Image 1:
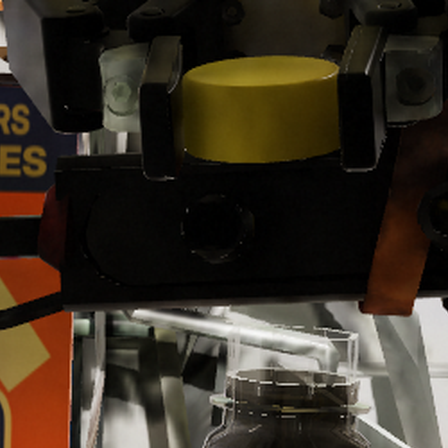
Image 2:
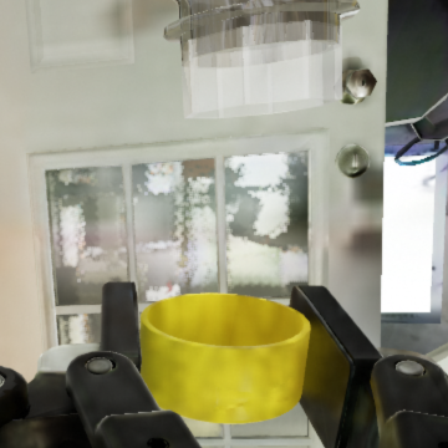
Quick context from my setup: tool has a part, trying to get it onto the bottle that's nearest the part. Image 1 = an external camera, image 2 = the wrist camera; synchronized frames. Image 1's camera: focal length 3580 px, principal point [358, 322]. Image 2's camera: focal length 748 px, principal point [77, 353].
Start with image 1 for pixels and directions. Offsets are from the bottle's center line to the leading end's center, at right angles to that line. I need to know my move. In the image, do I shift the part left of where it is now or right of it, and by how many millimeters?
Right of it, 7.7 mm
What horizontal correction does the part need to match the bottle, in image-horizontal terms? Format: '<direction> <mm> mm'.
right 7.7 mm
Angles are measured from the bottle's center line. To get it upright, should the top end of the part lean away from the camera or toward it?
away
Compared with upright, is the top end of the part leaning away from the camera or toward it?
toward
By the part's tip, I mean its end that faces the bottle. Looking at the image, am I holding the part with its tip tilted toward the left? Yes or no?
No
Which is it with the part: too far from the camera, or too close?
Too close to the camera, 3.1 mm.
